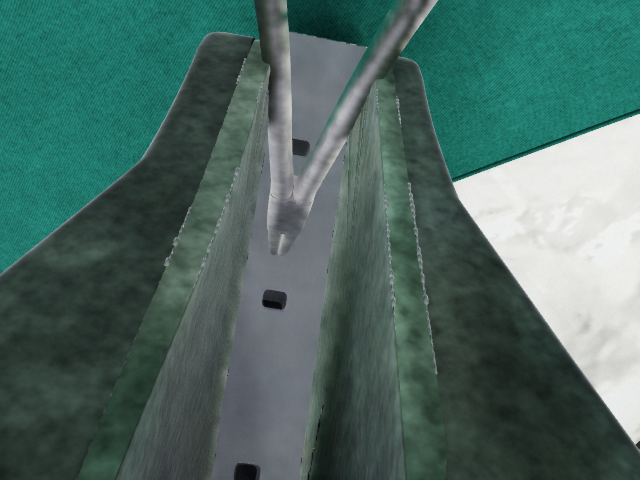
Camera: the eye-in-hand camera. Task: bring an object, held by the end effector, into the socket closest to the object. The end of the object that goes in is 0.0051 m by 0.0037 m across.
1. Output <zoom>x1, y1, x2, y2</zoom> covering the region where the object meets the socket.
<zoom>200, 200, 330, 330</zoom>
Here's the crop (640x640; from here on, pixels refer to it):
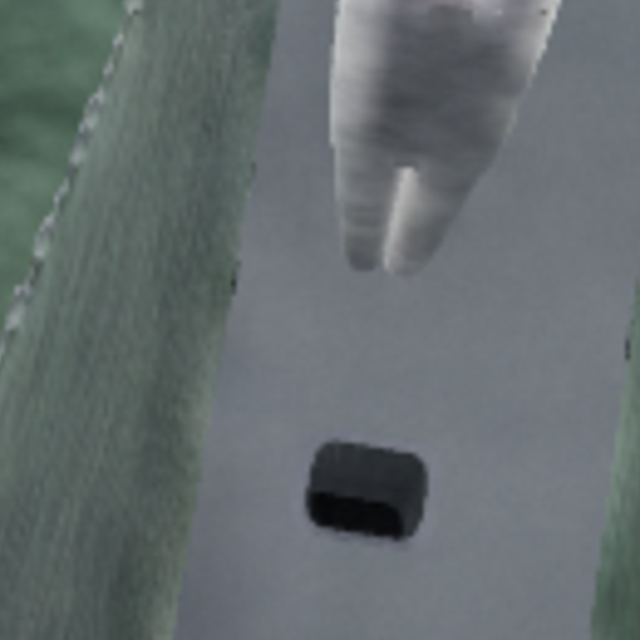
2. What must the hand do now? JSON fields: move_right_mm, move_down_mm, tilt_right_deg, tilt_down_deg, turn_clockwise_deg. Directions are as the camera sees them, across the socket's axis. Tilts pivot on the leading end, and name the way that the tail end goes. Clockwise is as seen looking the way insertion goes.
{"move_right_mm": 1.9, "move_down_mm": 4.3, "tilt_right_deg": 2, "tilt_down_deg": 0, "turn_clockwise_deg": 0}
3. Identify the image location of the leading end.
[383, 254]
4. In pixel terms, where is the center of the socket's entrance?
[367, 490]
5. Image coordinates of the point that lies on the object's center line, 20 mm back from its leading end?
[420, 110]
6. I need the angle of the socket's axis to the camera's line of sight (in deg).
13 deg
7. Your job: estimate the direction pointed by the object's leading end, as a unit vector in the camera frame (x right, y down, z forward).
[-0.12, 0.28, 0.95]
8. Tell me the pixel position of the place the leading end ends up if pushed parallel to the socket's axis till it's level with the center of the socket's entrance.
[329, 403]
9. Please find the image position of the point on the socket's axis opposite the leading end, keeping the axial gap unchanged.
[426, 354]
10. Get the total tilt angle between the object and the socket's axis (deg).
2 deg
